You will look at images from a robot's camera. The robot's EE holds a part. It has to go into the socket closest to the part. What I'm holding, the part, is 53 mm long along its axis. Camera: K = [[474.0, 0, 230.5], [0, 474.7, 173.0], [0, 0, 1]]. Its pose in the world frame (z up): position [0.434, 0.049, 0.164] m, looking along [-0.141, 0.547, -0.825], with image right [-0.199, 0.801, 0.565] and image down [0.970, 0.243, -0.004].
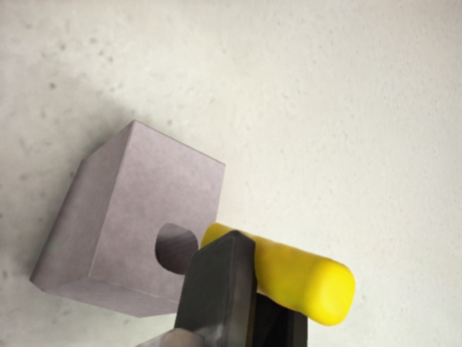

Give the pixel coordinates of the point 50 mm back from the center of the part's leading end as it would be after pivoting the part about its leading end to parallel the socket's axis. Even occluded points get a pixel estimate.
(348, 203)

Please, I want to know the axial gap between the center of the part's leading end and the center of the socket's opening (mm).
22.4 mm

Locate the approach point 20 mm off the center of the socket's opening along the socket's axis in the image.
(211, 237)

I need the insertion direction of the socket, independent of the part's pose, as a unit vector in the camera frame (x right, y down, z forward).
[-0.60, 0.29, 0.75]

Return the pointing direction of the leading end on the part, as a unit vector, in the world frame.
[-0.09, 0.07, -0.99]

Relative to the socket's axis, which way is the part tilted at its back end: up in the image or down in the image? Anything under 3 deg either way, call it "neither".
down

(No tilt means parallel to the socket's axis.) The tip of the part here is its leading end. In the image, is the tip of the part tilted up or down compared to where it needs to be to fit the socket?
up

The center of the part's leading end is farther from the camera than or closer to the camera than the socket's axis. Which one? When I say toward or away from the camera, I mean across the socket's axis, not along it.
closer

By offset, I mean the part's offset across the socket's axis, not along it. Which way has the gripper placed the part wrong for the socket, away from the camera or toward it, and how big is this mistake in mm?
Toward the camera, 1.3 mm.

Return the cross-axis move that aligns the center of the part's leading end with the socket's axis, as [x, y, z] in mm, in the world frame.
[-2.5, 0.2, -0.8]

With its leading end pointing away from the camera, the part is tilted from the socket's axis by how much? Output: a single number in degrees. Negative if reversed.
13

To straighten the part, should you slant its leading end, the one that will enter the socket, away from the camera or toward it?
toward

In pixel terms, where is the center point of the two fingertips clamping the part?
(244, 264)

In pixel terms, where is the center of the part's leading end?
(215, 244)

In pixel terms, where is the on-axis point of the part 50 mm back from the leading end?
(328, 292)

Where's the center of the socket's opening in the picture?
(177, 248)

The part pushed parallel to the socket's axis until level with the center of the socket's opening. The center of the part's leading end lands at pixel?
(176, 256)

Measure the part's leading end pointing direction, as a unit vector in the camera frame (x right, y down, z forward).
[-0.49, -0.06, 0.87]

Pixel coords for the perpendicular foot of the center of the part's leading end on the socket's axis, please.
(216, 235)
